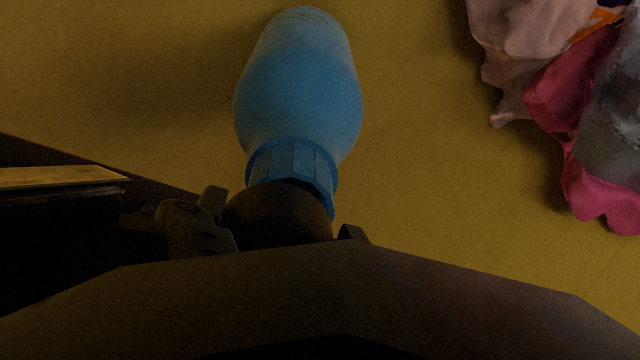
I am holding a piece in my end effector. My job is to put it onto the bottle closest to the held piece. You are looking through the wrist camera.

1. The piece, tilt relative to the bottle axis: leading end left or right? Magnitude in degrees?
0.0°
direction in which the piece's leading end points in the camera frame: [-0.03, -0.36, 0.93]
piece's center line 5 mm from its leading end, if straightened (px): [273, 244]
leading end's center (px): [274, 235]
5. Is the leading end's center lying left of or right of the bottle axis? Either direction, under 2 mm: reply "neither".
left
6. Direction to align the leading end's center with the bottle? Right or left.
right
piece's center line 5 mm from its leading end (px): [273, 243]
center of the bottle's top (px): [288, 212]
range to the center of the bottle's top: 18.3 cm
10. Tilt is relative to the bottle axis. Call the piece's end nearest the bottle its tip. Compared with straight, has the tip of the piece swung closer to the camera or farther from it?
farther
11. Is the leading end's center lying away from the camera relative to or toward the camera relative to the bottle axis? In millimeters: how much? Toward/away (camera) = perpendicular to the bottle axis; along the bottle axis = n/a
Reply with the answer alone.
toward, 0.2 mm
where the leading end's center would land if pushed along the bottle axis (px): [277, 211]
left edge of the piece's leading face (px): [215, 230]
